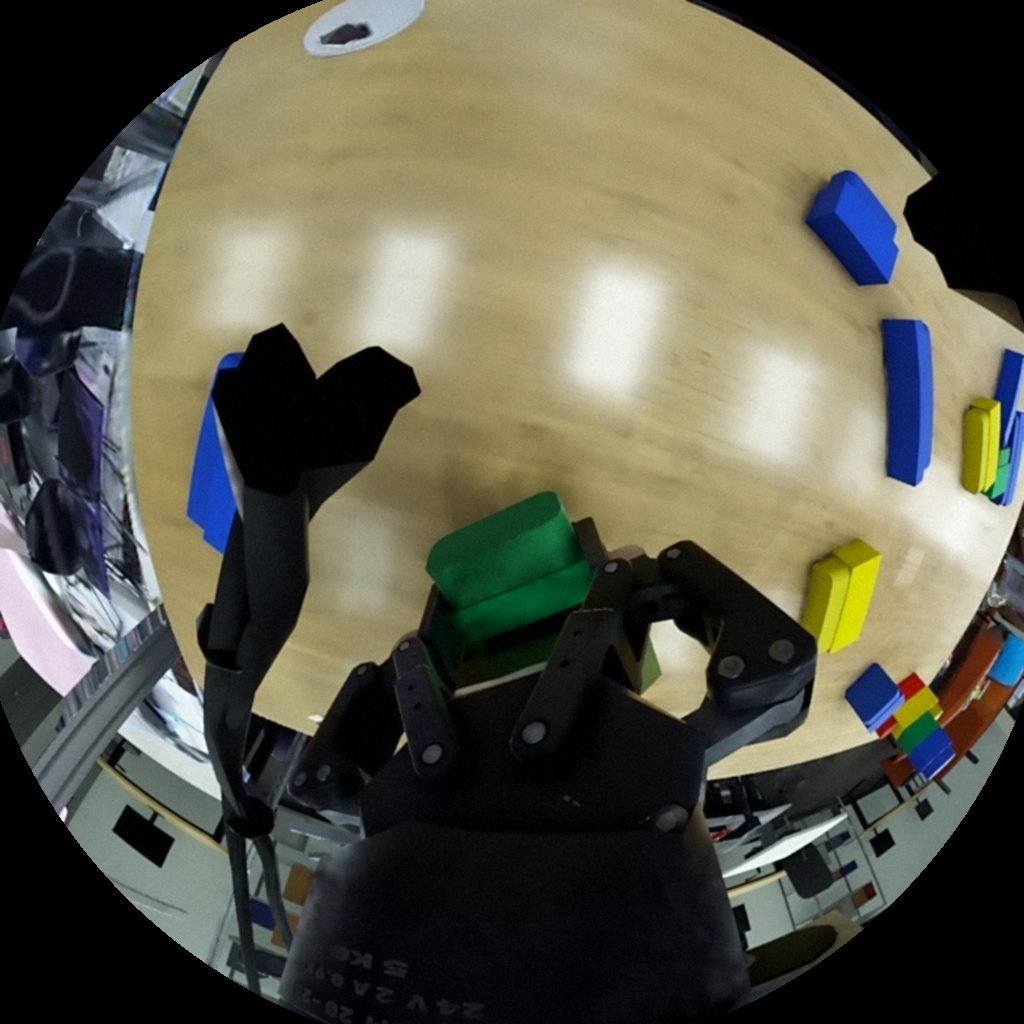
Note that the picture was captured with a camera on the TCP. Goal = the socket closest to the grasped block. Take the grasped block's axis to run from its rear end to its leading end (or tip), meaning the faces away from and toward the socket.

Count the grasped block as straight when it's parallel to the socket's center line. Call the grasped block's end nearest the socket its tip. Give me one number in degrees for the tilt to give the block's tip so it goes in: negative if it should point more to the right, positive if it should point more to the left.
+2°

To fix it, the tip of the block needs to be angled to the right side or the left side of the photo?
It needs to be angled to the left side.

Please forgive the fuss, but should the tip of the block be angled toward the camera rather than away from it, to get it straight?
Yes

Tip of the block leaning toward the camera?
No

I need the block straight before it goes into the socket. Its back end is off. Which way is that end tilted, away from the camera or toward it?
Toward the camera.

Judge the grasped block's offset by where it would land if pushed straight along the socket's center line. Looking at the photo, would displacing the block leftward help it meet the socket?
Yes
